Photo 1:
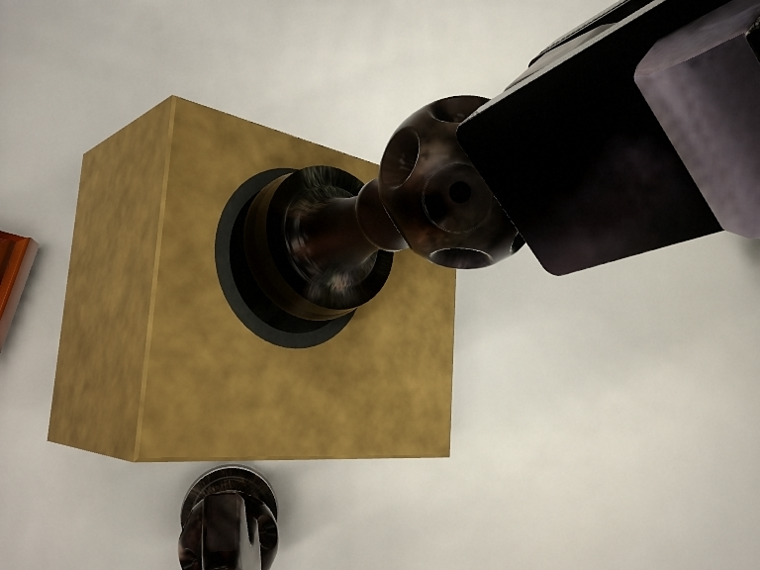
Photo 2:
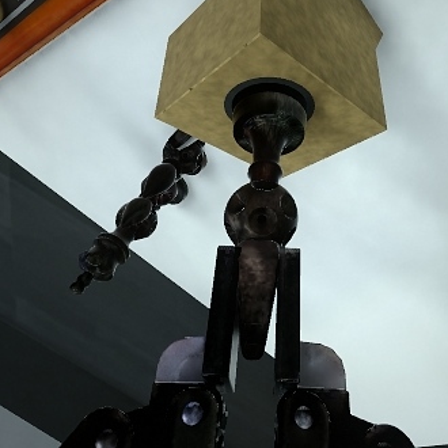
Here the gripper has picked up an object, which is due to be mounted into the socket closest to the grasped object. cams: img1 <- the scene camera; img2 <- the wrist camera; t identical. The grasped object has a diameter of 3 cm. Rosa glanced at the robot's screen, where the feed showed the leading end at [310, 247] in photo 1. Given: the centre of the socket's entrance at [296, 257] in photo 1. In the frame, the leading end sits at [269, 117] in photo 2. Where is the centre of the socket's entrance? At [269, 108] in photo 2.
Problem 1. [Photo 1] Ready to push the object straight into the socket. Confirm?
Not yet. Tilt the object's back end 6.8 degrees toward the bottom of the picture and 4.4 degrees away from the viewer, pivoting on its leading end. Move the object 1 mm toward the bottom of the picture. Then guide it straight in.

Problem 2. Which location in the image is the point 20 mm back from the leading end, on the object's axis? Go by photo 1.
[365, 221]

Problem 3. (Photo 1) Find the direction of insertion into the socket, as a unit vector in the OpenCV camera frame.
[-0.66, 0.09, 0.75]

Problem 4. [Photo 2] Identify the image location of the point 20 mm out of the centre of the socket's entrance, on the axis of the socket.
[268, 148]

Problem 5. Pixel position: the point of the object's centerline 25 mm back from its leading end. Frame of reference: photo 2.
[267, 166]

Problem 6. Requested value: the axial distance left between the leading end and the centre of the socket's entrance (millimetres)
6

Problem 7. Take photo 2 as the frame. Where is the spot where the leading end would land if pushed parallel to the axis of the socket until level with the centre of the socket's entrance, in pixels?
[269, 105]

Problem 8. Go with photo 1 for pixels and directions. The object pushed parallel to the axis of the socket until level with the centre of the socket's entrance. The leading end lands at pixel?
[293, 251]
